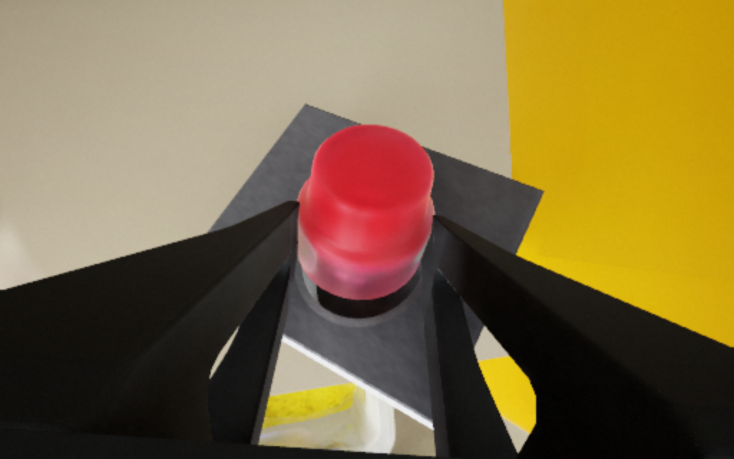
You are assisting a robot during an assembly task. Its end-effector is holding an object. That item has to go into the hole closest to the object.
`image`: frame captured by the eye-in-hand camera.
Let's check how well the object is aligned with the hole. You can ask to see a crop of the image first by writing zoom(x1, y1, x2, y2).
zoom(280, 140, 520, 380)
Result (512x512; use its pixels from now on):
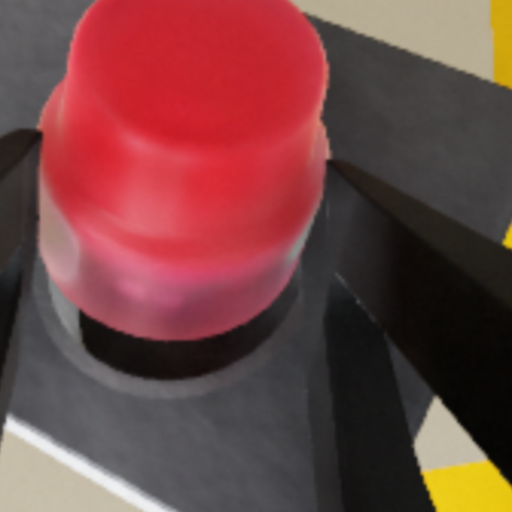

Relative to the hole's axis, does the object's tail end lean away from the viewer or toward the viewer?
Away

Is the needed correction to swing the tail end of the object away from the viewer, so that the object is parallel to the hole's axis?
No

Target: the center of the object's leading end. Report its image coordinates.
[170, 220]

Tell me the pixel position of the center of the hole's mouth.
[176, 247]

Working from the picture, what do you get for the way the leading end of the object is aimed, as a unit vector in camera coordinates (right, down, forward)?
[-0.11, 0.62, 0.77]

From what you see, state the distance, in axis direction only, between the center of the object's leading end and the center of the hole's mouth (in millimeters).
7

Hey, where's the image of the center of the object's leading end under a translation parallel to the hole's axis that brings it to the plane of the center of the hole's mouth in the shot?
[178, 243]

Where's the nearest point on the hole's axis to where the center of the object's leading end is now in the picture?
[168, 225]

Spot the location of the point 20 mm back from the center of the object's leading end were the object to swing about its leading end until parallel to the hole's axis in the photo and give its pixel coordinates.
[145, 142]

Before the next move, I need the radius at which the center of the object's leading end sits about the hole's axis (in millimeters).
1
